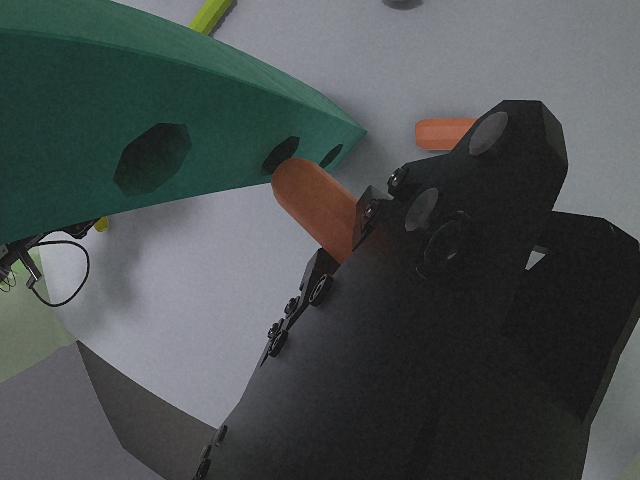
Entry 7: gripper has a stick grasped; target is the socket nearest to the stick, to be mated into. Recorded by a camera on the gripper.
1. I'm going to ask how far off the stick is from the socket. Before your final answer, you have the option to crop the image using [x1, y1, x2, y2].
[190, 110, 380, 300]
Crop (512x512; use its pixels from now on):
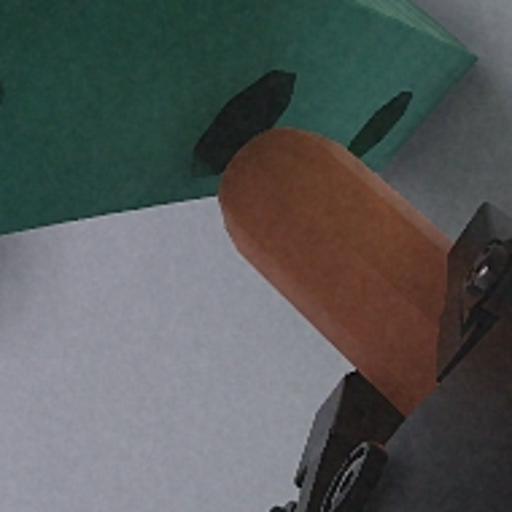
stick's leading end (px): [255, 166]
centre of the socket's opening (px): [244, 125]
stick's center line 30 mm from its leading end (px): [411, 310]
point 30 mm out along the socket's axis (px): [394, 268]
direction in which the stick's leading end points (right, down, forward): [-0.69, -0.67, 0.26]
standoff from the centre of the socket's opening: 0.0069 m
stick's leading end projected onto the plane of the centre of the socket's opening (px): [221, 134]
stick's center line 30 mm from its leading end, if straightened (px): [413, 319]
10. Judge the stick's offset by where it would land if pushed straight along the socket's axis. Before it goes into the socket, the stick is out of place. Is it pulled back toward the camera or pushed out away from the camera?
Pulled back
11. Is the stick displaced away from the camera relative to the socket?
No
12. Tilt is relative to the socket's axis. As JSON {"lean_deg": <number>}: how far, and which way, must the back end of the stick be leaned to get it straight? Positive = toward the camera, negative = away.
{"lean_deg": -11}
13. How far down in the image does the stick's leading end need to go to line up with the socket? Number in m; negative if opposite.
-0.0032
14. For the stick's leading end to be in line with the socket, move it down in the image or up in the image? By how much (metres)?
up, 0.0032 m
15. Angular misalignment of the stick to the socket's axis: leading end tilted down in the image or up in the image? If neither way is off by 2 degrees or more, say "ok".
ok
